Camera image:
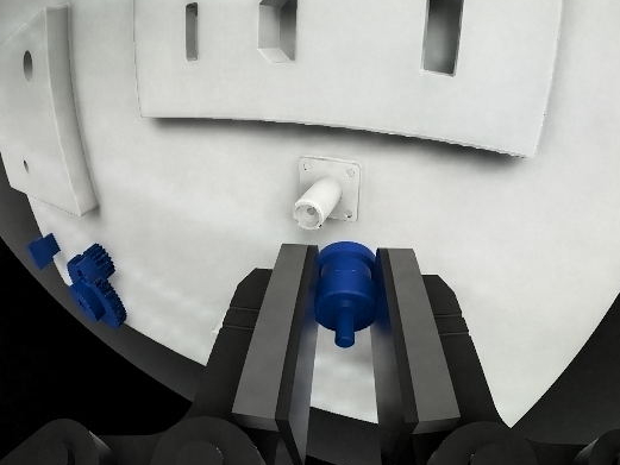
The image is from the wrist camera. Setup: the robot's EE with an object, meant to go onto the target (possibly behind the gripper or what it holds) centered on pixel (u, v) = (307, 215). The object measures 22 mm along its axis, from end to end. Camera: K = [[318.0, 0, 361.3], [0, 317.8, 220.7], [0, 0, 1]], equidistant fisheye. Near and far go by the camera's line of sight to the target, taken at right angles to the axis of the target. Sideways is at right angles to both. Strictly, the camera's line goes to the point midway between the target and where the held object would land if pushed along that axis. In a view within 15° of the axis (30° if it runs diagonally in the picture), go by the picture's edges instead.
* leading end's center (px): [346, 264]
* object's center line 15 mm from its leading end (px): [345, 315]
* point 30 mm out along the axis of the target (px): [241, 299]
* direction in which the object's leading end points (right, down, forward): [-0.02, -0.56, 0.83]
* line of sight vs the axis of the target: 37.4°
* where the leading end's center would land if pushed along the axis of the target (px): [353, 249]
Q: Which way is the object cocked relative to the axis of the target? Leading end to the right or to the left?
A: left
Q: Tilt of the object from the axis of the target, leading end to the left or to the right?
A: left
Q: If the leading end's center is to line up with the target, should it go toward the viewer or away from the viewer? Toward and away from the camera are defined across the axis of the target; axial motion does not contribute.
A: toward
